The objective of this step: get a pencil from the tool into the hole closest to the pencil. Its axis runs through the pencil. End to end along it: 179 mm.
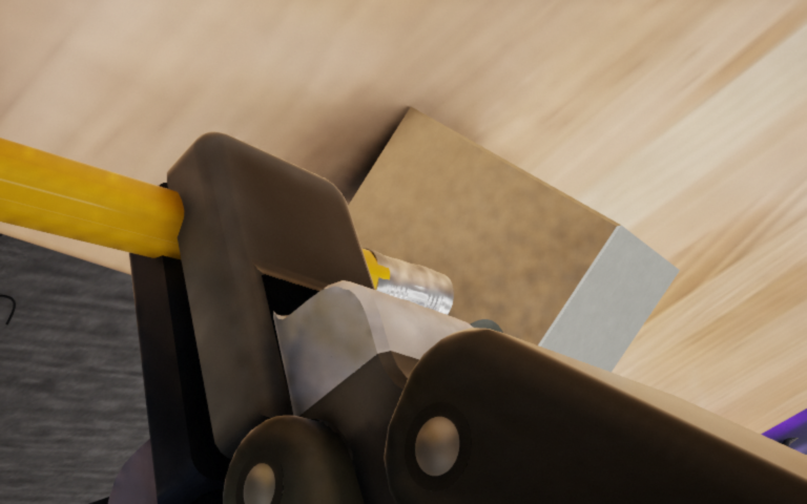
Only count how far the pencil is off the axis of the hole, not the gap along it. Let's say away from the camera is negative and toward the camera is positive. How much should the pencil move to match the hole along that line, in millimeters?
-15.6 mm
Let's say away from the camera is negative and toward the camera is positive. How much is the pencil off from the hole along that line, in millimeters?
+15.6 mm
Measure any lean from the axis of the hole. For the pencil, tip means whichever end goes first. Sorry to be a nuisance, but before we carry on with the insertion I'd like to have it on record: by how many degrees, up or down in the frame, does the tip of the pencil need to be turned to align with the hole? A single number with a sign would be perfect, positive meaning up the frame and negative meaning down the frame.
-7°
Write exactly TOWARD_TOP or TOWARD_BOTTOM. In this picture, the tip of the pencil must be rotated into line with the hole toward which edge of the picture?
TOWARD_BOTTOM
